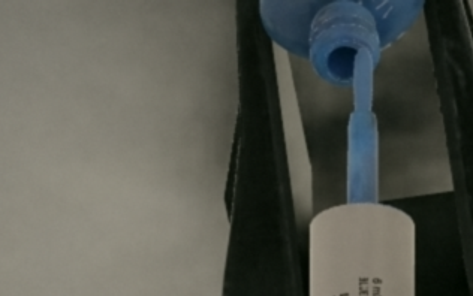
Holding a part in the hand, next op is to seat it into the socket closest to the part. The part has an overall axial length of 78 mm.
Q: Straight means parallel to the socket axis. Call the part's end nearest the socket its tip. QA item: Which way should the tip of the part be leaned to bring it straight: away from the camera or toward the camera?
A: The tip should be leaned 19° away from the camera.

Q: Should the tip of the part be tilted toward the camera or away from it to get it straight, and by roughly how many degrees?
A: Away from the camera, 19°

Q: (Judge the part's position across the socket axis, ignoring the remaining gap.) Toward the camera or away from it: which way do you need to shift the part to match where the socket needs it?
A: Away

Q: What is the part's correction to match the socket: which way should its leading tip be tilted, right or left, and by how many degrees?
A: Left, 4 degrees

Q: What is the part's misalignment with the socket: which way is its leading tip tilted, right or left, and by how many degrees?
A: Right, 4 degrees

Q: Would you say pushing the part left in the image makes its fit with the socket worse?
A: No
